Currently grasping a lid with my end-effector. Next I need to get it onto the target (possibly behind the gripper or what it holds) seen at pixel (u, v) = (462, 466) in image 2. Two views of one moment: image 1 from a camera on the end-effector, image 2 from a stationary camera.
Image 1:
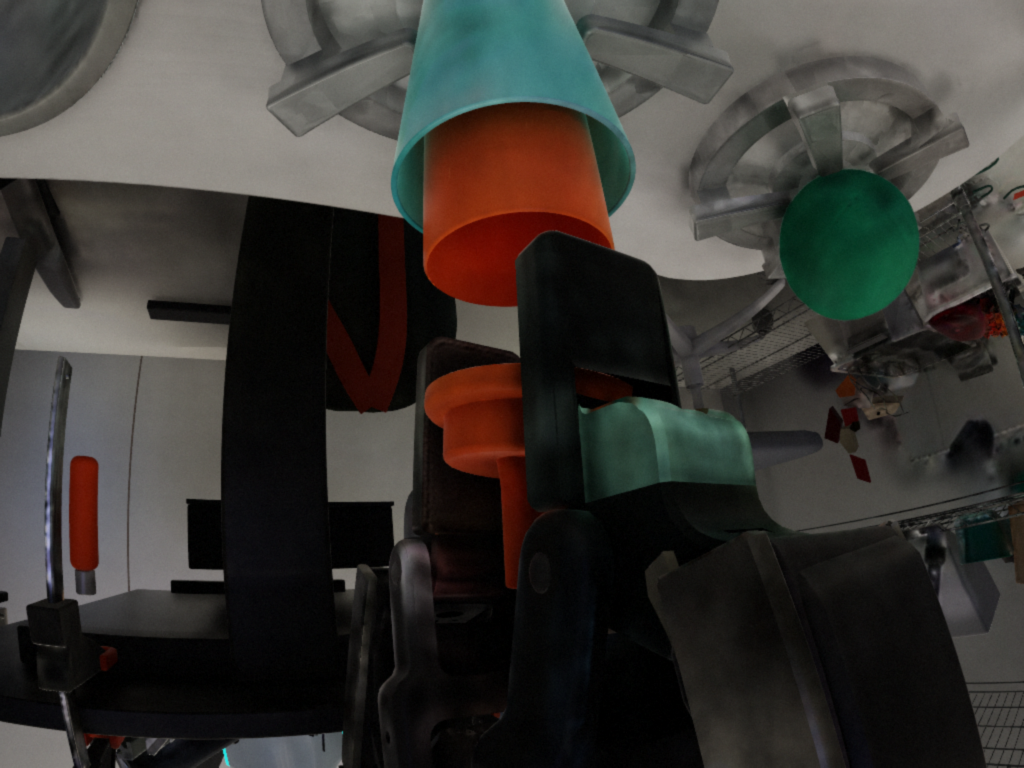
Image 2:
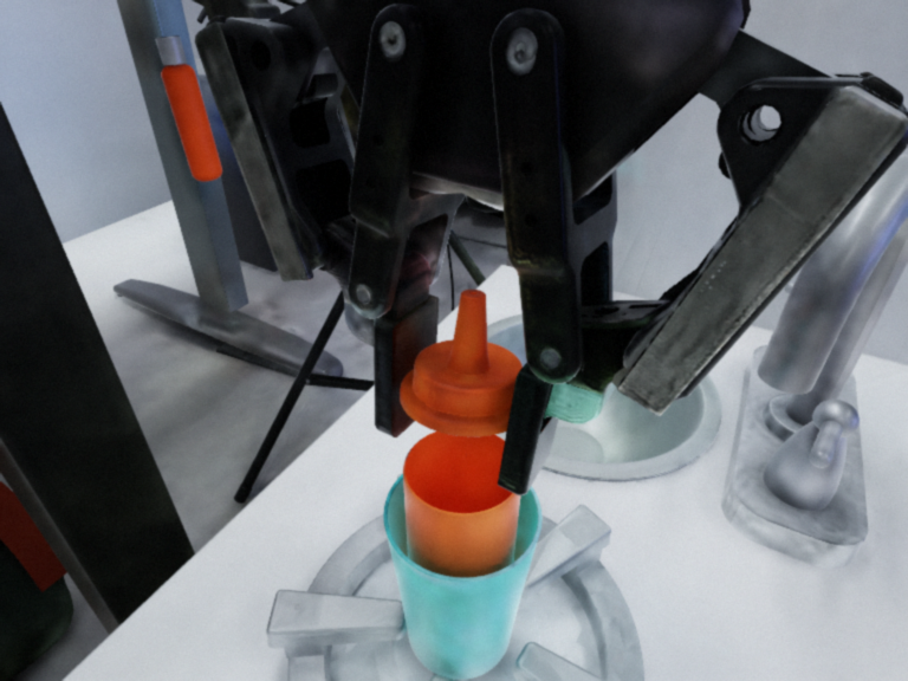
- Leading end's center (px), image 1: (533, 402)
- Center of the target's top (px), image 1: (520, 266)
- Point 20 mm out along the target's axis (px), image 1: (531, 368)
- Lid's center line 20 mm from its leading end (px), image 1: (528, 525)
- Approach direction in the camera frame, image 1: [-0.09, -0.95, 0.30]
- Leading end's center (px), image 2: (466, 397)
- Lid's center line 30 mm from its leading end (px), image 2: (473, 293)
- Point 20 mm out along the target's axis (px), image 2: (464, 415)
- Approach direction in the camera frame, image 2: [-0.02, 0.82, 0.57]
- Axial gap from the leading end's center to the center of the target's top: 26 mm
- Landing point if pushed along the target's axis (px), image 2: (464, 465)
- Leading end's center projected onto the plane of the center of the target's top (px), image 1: (518, 265)
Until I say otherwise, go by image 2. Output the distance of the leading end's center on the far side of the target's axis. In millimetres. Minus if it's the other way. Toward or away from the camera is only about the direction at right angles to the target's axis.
0
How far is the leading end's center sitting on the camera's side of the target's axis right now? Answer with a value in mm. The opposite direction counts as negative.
0
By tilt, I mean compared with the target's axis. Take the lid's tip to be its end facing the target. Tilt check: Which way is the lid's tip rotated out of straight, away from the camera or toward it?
The tip is rotated 8° toward the camera.
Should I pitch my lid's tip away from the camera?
Yes.
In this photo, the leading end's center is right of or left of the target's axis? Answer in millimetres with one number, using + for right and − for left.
0
